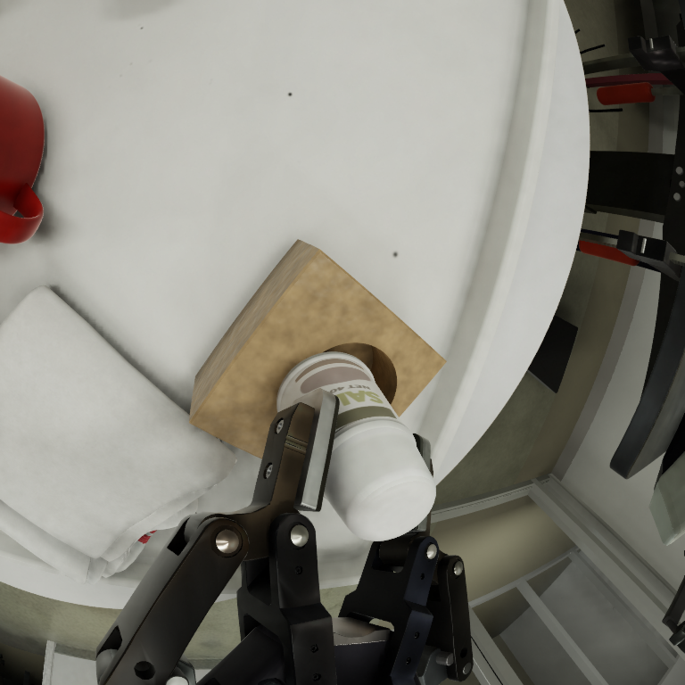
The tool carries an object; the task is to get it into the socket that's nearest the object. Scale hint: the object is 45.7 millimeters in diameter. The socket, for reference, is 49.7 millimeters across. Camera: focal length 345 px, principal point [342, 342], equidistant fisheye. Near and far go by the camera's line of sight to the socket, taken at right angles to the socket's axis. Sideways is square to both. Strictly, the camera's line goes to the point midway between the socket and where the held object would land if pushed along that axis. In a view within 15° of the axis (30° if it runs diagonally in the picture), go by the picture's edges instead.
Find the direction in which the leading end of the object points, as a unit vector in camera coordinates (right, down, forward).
[-0.32, -0.34, 0.88]
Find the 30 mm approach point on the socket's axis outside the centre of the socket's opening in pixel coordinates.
[372, 430]
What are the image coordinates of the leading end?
[326, 398]
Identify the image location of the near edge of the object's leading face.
[303, 359]
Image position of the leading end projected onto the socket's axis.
[348, 394]
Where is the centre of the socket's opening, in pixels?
[347, 393]
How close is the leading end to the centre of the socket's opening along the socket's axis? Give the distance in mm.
1.5 mm
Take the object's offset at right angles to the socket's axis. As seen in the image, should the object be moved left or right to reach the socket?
Right
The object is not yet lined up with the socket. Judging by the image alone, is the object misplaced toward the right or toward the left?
Toward the left
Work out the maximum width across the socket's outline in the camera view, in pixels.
108 px
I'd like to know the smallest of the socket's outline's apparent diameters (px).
88 px
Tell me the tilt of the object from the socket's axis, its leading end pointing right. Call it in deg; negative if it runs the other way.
-1
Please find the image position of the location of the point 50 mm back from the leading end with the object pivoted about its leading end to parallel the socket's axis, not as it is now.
[367, 473]
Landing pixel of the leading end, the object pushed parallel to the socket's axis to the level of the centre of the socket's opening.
[326, 397]
